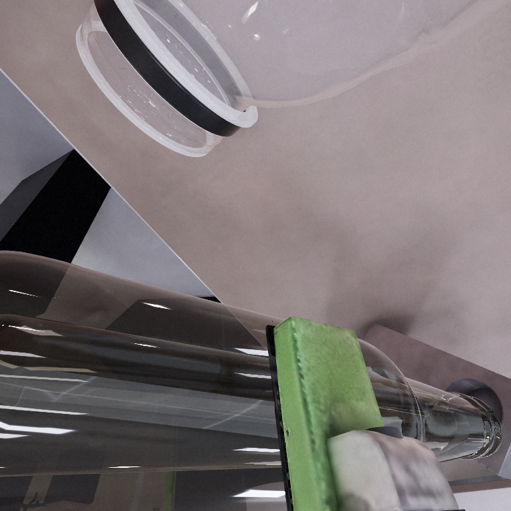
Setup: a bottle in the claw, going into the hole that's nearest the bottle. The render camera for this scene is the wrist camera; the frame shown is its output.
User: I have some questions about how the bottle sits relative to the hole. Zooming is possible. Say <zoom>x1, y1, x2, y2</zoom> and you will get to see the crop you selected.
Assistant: <zoom>331, 331, 511, 511</zoom>
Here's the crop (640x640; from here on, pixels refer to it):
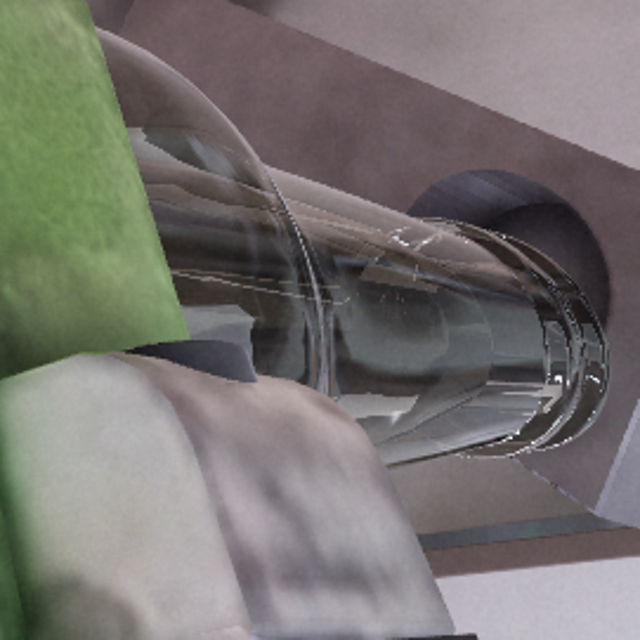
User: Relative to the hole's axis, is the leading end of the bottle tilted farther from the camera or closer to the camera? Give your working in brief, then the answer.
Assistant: Leading end at (503, 337)
50 mm back along its center line: (283, 318)
If it were straight, that would be at (281, 248)
The difference has a component of 19.6 px closer to the camera
At about 8.79 px/mm, that's 19.6 / 8.79 = 2.2 mm
Its back end leans asin(2.2 / 50) = 3° that way, so its leading end points farther from the camera
Answer: Farther
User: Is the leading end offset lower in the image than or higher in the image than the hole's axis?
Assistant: Lower
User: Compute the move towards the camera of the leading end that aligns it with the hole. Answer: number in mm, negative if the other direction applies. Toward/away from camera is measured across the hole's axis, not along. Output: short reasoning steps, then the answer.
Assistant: Leading end at (503, 337), hole at (495, 272)
Gap along the axis ≈ 4.5 mm
Pushed straight in, it lands at (520, 343)
Its miss has a component of 42.3 px closer to the camera
Scale that way ≈ 8.42 px/mm
Offset = 42.3 / 8.42 = 5.0 mm
Answer: -5.0
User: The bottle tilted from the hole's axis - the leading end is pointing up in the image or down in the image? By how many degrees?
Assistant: Up, 8 degrees
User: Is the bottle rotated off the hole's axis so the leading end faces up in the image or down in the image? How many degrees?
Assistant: Up, 8 degrees
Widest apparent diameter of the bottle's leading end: 241 px
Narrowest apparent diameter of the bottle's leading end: 184 px
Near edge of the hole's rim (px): (608, 317)
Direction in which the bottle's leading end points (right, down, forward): [0.81, 0.30, 0.50]
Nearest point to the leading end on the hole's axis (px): (478, 264)
